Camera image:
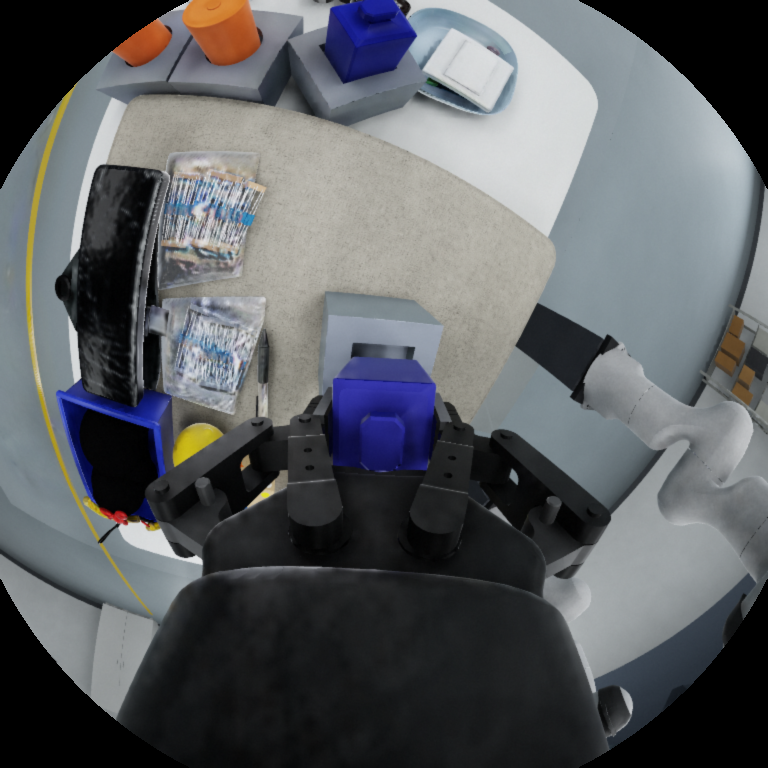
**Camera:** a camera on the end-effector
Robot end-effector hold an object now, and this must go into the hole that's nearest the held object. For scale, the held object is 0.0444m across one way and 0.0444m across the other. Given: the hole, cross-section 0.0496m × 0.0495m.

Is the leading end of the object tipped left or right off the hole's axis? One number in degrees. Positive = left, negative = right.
-5

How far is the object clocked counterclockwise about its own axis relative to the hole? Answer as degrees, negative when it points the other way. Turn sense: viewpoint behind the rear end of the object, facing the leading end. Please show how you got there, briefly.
Across its leading end, its midline runs from (351, 388) to (415, 391)
Matched to the hole, that would run from (351, 385) to (415, 393)
So it's rolled about 4° counterclockwise
Final answer: +4

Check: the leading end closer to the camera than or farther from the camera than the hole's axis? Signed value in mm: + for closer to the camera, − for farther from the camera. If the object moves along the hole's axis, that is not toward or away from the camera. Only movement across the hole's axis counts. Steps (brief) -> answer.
Leading end at (383, 389), hole at (379, 373)
Gap along the axis ≈ 30.8 mm
Pushed straight in, it lands at (374, 369)
Its miss has a component of 5.7 px closer to the camera
Scale that way ≈ 1.1 px/mm
Offset = 5.7 / 1.1 = 5.2 mm
Final answer: +5.2

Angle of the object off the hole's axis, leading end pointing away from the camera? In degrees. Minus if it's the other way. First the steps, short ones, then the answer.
If it were straight, the object would be seen about 35° from end-on
It's seen about 13° from end-on
Its rear end leans 35 - 13 = 22° closer to the camera, so its leading end points farther from the camera
Final answer: +22
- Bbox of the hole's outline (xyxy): [345, 342, 415, 400]
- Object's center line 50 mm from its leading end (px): (382, 411)
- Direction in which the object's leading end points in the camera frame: [0.01, -0.21, 0.98]
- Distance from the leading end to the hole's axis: 5.7 mm
